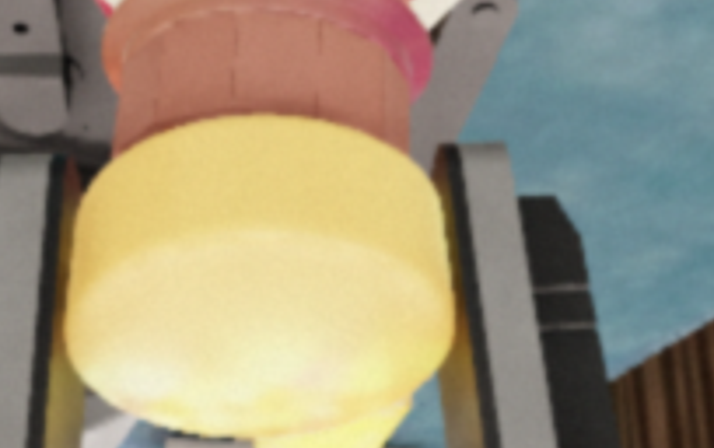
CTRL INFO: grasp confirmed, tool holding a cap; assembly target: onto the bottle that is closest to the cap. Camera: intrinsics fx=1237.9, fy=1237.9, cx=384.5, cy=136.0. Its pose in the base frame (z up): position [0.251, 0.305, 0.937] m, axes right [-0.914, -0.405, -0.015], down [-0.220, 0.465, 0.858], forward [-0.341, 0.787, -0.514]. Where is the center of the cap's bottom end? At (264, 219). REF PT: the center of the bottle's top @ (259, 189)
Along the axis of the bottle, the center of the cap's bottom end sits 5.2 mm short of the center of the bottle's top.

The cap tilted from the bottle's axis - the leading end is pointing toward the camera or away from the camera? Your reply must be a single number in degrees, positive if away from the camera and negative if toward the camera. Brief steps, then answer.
If it were straight, the cap would be seen about 63° from end-on
It's seen about 54° from end-on
Its back end leans 63 - 54 = 9° toward the camera, so its leading end points away from the camera
Answer: 9
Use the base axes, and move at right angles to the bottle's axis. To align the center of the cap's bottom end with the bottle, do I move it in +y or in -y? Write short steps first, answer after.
Move right ≈ -0.8 mm, along [-0.96, -0.29, 0.00]
Move away from the camera ≈ 2.9 mm, along [-0.29, 0.96, 0.00]
y: -0.8 × -0.29 + 2.9 × 0.96 = 3.0 mm
Answer: +y
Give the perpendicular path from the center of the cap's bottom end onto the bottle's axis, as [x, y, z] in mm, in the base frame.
[-0.1, 3.0, 0.0]
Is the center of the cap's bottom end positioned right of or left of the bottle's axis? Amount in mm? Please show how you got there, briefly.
Leading end at (264, 219), bottle at (259, 189)
Gap along the axis ≈ 5.2 mm
Pushed straight on, it lands at (267, 177)
Its miss has a component of 7.1 px right
Scale that way ≈ 9.09 px/mm
Offset = 7.1 / 9.09 = 0.8 mm
Answer: right, 0.8 mm
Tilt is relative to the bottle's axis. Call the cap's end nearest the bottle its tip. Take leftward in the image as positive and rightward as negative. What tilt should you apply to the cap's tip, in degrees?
-5°
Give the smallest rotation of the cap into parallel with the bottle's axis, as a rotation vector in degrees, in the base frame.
[-10, 2, 0]
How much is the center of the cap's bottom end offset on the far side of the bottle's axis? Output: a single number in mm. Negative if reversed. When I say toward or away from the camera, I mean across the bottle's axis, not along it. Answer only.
-2.9
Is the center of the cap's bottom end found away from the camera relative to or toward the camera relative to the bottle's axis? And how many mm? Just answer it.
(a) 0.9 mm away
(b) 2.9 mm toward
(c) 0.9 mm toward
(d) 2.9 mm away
b
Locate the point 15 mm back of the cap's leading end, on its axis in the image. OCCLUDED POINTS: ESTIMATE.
(267, 340)
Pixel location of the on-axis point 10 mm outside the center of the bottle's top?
(253, 271)
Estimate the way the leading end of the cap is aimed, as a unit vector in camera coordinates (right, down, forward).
[-0.08, -0.77, 0.64]
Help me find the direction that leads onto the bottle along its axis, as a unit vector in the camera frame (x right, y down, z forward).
[0.01, -0.86, 0.51]
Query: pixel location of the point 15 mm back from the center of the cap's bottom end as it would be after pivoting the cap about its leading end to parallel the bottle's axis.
(254, 351)
